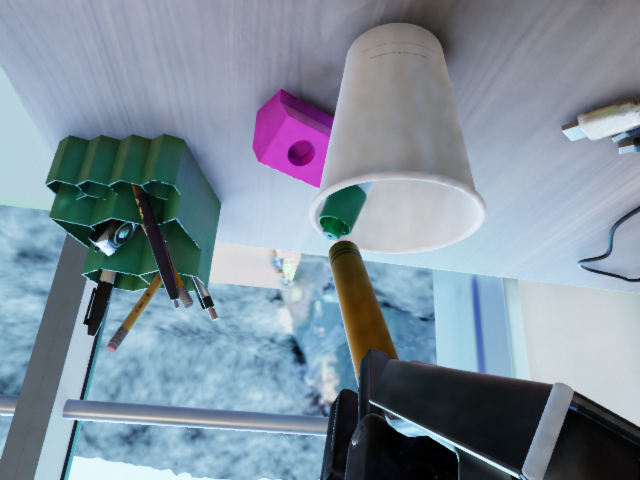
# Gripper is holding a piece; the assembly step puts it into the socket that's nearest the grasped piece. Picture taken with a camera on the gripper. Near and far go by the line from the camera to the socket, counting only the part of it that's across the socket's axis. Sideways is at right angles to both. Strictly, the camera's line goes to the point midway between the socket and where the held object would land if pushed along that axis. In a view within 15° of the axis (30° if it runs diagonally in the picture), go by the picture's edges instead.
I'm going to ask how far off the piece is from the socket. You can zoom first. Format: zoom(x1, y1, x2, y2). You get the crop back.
zoom(210, 60, 550, 400)
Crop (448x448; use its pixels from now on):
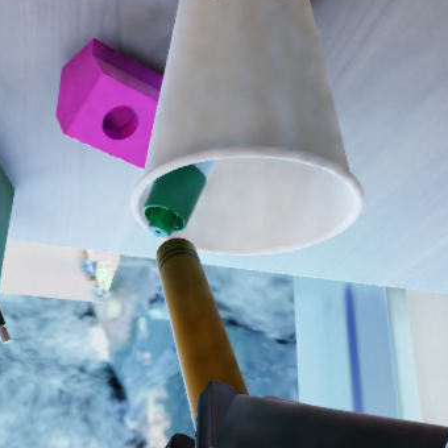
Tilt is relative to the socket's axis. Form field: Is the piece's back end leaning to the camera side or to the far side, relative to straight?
The back end leans 17° to the camera side.
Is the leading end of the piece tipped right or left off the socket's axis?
Right
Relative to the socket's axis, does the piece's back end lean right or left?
Left
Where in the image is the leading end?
(176, 255)
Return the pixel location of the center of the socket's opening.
(120, 123)
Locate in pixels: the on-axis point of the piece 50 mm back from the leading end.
(198, 329)
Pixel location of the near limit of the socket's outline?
(112, 108)
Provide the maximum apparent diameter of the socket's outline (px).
38 px
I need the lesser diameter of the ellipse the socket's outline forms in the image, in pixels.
33 px
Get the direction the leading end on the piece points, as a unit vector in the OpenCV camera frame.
[-0.09, -0.44, 0.90]
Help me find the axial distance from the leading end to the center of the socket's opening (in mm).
101.8 mm
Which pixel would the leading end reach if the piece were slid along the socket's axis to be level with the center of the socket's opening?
(107, 128)
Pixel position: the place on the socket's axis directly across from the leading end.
(192, 247)
